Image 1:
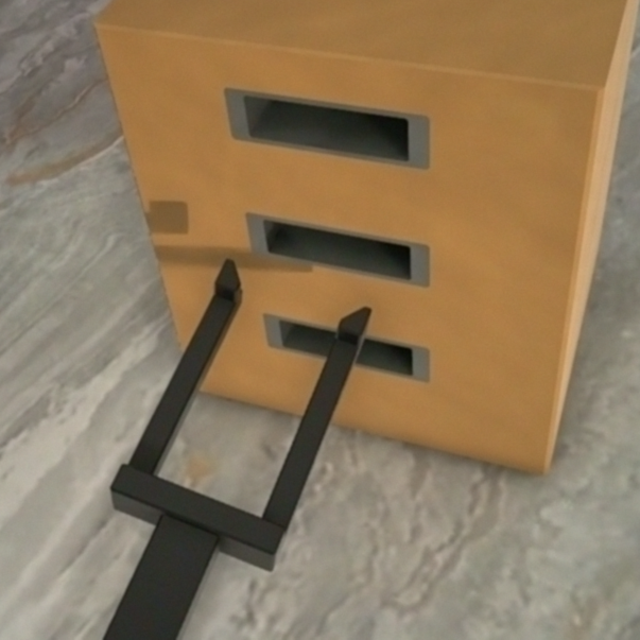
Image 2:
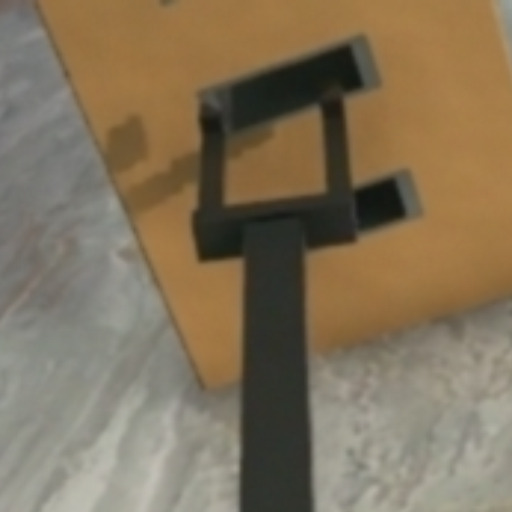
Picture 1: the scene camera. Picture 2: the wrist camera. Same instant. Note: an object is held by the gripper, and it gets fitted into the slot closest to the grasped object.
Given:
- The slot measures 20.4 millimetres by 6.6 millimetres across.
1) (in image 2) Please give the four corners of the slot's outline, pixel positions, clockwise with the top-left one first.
[213, 91], [350, 43], [364, 87], [229, 133]
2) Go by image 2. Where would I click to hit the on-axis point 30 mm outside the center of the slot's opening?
[291, 170]
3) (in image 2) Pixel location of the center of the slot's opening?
[288, 89]
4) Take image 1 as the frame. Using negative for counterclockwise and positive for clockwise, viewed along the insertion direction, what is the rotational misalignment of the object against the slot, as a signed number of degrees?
+11.6°
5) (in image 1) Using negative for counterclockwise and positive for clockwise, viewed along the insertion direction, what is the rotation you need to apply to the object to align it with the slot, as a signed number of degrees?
-11.6°
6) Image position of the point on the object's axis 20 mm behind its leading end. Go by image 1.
[238, 425]
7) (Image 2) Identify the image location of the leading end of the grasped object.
[273, 112]
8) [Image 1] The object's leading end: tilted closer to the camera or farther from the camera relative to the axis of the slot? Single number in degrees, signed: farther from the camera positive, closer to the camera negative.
-4.5
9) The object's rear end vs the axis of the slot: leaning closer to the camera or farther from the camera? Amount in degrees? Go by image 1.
4.5° farther
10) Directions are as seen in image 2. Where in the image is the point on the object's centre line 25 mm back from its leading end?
[274, 198]
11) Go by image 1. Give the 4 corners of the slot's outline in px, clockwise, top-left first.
[262, 219], [410, 246], [411, 280], [267, 252]
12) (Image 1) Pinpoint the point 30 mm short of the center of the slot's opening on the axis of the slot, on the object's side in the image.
[256, 430]
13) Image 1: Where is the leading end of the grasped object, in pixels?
[297, 294]
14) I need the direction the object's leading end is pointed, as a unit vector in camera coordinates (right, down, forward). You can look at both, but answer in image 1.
[0.37, -0.75, 0.55]
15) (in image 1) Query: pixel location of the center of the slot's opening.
[336, 249]
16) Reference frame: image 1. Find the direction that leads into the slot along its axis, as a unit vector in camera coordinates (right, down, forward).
[0.36, -0.70, 0.61]
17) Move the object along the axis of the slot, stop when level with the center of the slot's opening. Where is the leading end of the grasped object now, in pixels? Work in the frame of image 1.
[320, 242]
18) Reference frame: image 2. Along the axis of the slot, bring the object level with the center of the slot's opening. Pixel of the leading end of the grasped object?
[273, 88]
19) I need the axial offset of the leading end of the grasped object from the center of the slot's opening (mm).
9.5
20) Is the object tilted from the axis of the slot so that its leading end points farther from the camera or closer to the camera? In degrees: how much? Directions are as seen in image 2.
4.5° closer
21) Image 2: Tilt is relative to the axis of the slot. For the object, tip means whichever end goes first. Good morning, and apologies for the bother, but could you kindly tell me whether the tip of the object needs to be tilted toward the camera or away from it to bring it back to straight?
Away
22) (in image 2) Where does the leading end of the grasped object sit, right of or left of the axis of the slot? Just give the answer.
left
